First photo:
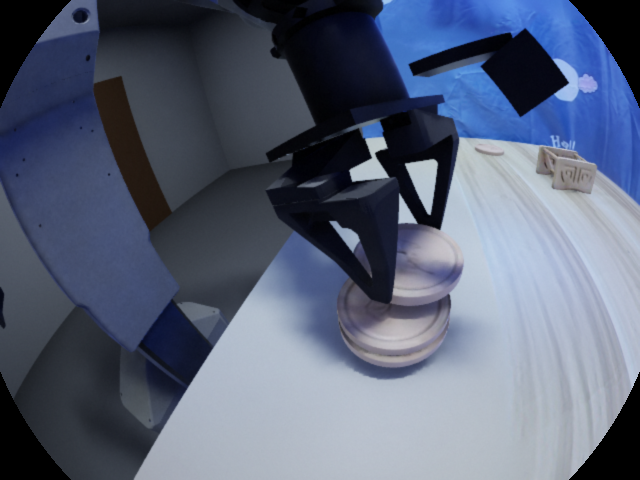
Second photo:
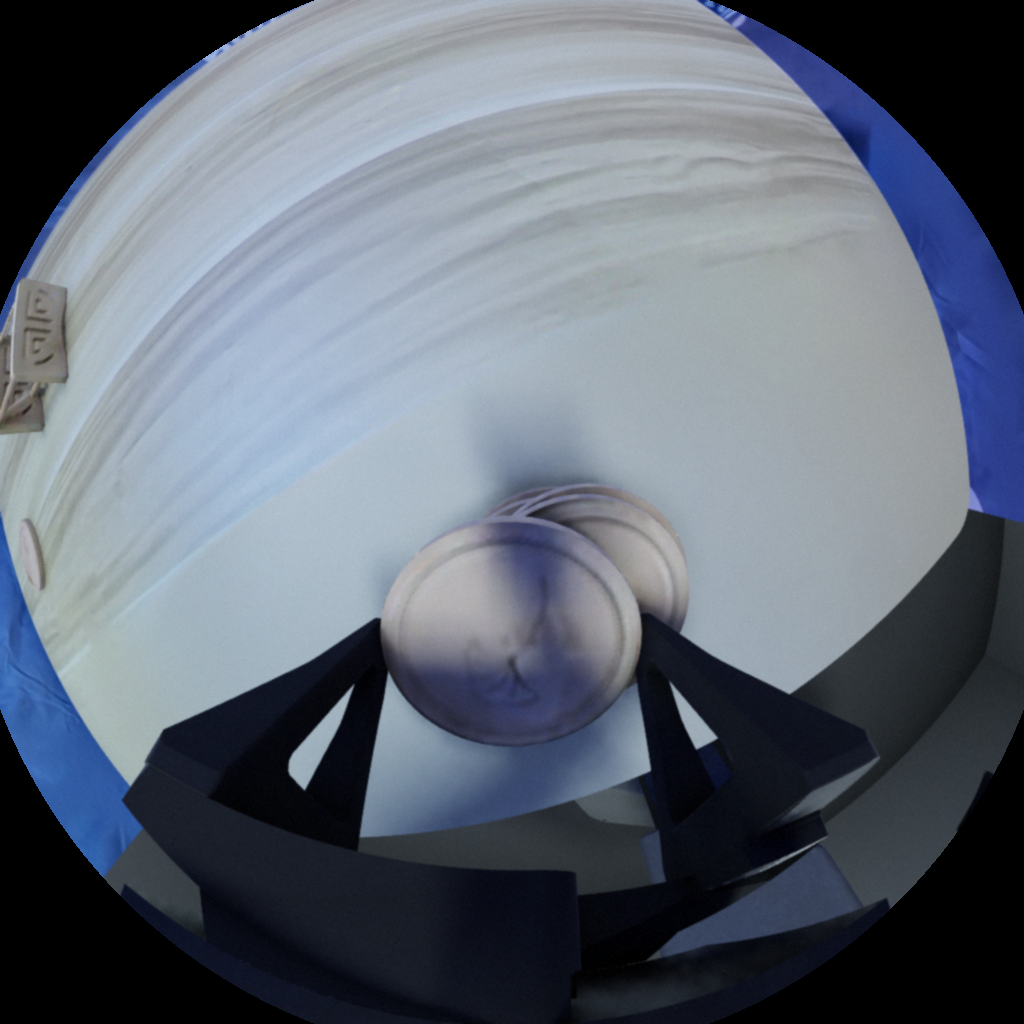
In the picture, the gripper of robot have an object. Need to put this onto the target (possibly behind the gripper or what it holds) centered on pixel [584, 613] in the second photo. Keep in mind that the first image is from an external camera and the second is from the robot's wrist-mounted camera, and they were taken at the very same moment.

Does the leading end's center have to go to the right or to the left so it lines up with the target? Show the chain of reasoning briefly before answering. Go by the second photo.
Leading end at (510, 639), target at (584, 613)
Gap along the axis ≈ 10.8 mm
Pushed straight on, it lands at (510, 624)
Its miss has a component of 74.2 px to the left
Scale that way ≈ 2.97 px/mm
Offset = 74.2 / 2.97 = 25.0 mm
Answer: right
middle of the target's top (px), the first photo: (394, 297)
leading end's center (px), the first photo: (407, 262)
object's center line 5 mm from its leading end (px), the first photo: (408, 257)
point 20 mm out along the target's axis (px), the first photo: (394, 276)
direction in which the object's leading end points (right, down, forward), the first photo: [0.19, 0.81, 0.56]
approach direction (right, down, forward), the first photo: [0.19, 0.80, 0.56]
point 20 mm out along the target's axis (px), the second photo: (596, 641)
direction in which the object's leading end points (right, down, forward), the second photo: [0.01, -0.17, 0.99]
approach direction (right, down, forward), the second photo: [0.00, -0.17, 0.99]
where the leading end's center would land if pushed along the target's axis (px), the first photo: (407, 273)
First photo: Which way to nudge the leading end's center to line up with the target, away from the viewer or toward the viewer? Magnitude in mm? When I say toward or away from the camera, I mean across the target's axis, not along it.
toward, 23.5 mm
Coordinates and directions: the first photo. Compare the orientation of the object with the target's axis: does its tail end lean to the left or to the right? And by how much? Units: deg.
0 deg
